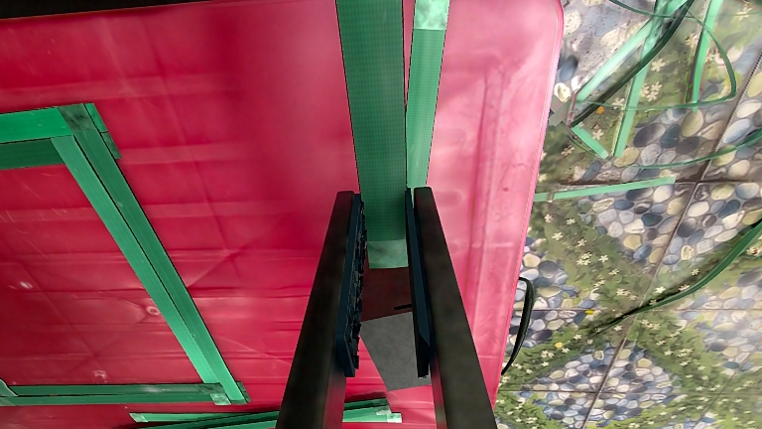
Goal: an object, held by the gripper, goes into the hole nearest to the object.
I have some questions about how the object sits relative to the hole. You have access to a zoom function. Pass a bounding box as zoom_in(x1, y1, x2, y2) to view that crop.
zoom_in(260, 120, 540, 400)
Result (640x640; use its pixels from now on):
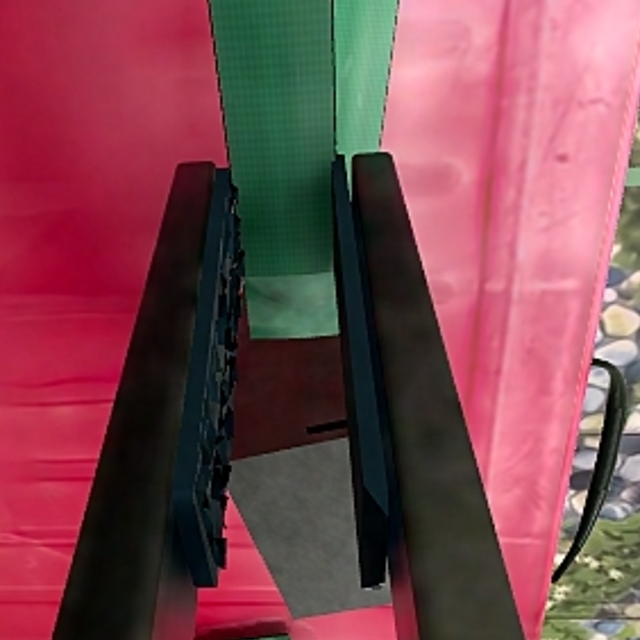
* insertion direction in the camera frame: [0.31, 0.85, 0.43]
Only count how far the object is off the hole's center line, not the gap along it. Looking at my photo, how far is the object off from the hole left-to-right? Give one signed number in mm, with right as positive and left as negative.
-3.0 mm
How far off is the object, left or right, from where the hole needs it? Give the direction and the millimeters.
3.0 mm left
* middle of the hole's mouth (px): (346, 423)
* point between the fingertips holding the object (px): (286, 210)
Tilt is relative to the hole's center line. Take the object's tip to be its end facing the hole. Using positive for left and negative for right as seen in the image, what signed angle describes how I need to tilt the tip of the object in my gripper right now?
-12°
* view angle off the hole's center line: 47 degrees
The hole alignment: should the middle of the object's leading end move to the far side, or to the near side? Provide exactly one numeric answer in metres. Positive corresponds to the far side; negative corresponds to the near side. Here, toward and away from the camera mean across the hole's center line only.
0.0030
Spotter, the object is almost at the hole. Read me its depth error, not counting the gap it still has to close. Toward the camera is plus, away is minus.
+3.0 mm
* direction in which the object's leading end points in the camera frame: [0.07, 0.82, 0.57]
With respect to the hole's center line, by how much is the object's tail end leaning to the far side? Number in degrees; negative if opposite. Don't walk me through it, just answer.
-10
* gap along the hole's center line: 0.0256 m
